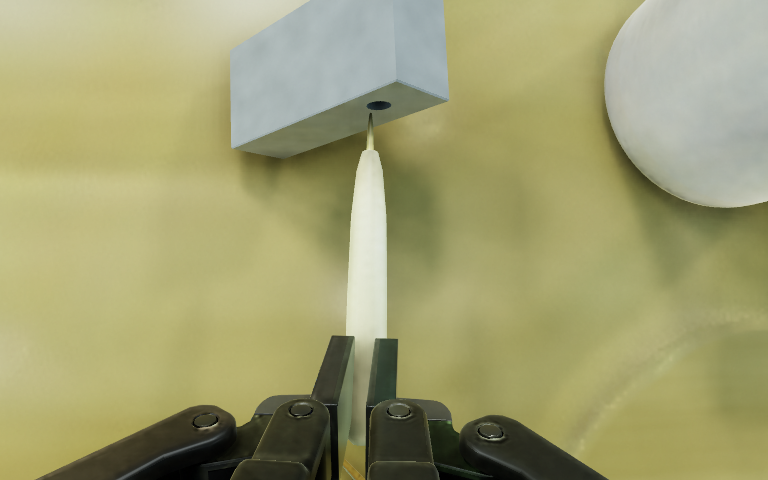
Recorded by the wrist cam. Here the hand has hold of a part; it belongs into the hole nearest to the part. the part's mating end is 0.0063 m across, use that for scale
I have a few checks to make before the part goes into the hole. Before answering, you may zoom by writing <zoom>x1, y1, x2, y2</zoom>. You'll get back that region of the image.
<zoom>330, 90, 440, 200</zoom>
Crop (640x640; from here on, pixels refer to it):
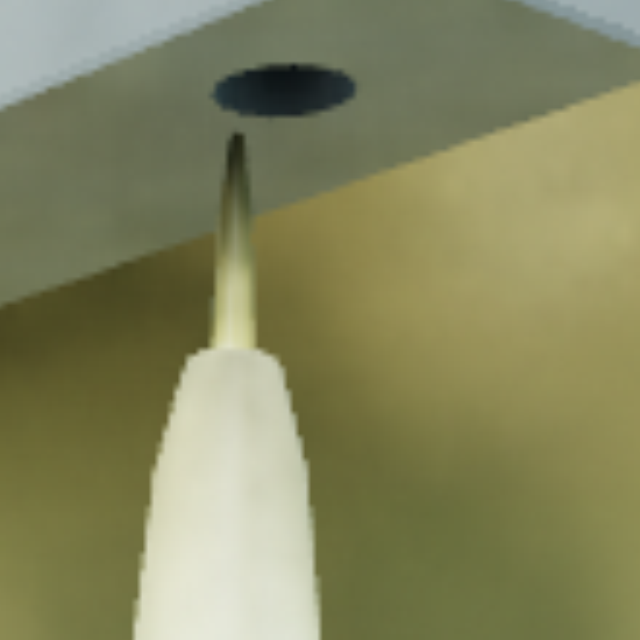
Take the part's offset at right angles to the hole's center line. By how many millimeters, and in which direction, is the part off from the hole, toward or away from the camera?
3.5 mm away from the camera
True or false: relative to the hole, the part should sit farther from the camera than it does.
False
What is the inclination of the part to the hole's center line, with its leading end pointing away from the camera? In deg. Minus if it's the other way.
10.1
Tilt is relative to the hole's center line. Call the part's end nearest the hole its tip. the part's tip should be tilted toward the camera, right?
yes
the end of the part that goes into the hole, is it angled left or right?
right
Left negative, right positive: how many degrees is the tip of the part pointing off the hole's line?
3.2°
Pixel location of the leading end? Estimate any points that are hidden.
(236, 136)
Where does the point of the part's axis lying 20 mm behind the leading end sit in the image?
(230, 456)
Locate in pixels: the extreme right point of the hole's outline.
(358, 88)
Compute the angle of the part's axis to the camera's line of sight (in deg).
60.4
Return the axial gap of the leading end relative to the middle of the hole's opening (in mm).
1.3
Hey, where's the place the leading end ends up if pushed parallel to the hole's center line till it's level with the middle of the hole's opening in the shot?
(236, 115)
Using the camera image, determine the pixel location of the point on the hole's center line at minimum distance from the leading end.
(285, 112)
